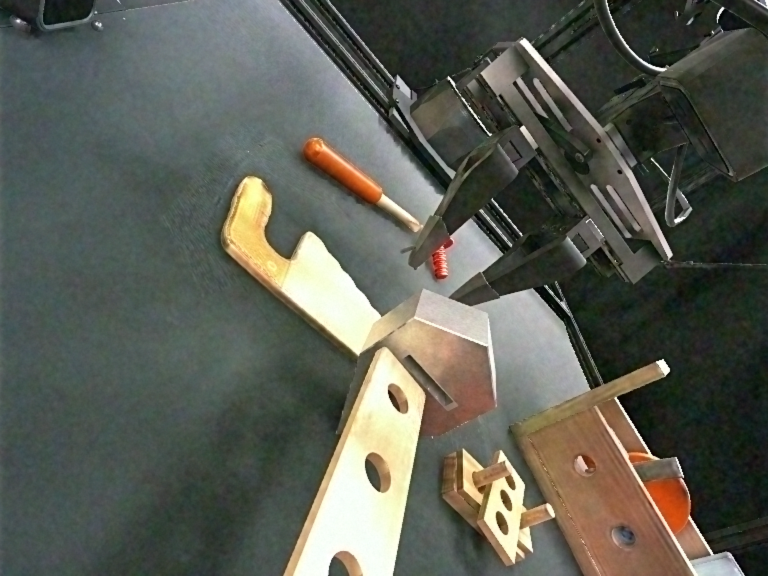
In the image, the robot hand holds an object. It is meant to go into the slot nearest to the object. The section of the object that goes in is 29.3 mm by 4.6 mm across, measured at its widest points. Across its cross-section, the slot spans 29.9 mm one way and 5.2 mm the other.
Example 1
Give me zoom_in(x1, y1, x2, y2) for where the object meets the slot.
zoom_in(230, 146, 660, 576)
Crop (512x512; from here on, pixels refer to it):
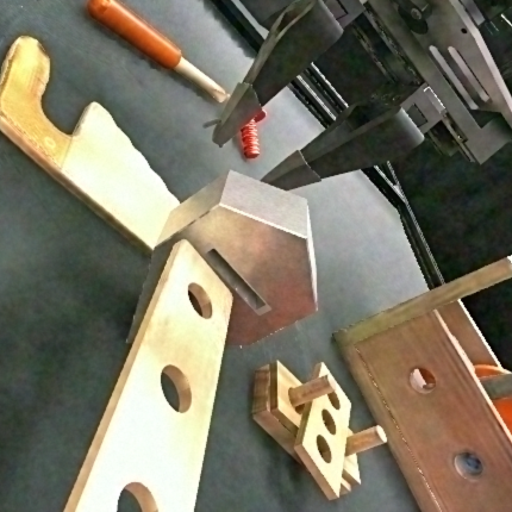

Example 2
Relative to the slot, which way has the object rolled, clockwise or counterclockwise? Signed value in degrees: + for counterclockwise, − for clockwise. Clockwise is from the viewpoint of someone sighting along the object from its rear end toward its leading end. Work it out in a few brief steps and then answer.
Across its leading end, its midline runs from (179, 239) to (228, 296)
Matched to the slot, that would run from (178, 240) to (229, 296)
So it's rolled about 2° clockwise
Answer: -2

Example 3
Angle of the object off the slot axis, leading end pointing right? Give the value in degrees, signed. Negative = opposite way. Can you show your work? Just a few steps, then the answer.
Leading end at (204, 268)
50 mm back along its center line: (175, 369)
If it were straight, that would be at (173, 376)
The difference has a component of 0.3 px right
At about 3.64 px/mm, that's 0.3 / 3.64 = 0.1 mm
Its rear end leans asin(0.1 / 50) = 0° that way
Answer: 0

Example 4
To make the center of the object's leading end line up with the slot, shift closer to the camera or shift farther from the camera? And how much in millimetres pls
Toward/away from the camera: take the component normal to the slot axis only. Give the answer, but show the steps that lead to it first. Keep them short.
Leading end at (204, 268), slot at (235, 279)
Gap along the axis ≈ 2.3 mm
Pushed straight in, it lands at (205, 264)
Its miss has a component of 7.0 px closer to the camera
Scale that way ≈ 2.21 px/mm
Offset = 7.0 / 2.21 = 3.2 mm
Answer: 3.2 mm farther

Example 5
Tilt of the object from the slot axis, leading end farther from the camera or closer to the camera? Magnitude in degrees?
3° farther

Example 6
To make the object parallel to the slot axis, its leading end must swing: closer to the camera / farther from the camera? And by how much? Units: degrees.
3° closer
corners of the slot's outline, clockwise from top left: (203, 254), (214, 248), (266, 304), (255, 310)
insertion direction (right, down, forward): [0.20, -0.43, 0.88]
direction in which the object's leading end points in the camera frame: [0.19, -0.38, 0.90]
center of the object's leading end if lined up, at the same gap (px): (234, 283)
